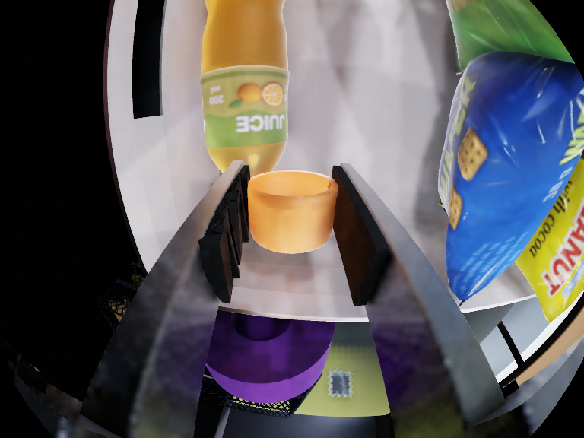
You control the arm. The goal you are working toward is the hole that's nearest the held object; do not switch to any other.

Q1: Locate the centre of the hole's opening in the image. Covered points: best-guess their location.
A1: [261, 316]
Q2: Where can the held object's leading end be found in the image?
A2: [291, 231]
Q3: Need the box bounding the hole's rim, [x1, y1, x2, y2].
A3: [231, 295, 291, 340]
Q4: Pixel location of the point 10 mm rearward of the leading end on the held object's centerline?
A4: [291, 206]
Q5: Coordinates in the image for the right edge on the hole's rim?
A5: [291, 314]
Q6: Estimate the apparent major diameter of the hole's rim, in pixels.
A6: 60 px
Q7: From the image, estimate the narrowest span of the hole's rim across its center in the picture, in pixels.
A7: 45 px
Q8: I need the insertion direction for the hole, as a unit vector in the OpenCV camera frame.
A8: [-0.01, 0.90, 0.44]
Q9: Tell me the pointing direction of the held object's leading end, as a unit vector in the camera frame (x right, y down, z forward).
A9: [-0.01, 0.89, 0.46]
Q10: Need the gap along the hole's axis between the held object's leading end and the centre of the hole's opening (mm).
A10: 54.0 mm
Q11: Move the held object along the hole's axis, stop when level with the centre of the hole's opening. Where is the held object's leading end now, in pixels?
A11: [290, 322]
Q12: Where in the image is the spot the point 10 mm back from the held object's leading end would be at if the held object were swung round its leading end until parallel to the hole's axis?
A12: [291, 206]
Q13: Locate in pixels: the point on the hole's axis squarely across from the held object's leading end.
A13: [250, 226]
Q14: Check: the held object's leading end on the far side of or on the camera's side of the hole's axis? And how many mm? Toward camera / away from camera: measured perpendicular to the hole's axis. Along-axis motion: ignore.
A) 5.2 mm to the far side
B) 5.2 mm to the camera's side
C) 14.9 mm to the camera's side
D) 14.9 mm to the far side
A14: B
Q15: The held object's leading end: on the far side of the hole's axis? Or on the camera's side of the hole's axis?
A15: camera's side
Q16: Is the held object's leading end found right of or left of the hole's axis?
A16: right
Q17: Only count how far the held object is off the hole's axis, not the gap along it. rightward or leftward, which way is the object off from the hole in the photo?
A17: rightward
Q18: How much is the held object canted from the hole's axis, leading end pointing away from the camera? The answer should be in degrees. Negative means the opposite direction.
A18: 1
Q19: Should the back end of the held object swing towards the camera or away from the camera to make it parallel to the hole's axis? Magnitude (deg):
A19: away, 1°
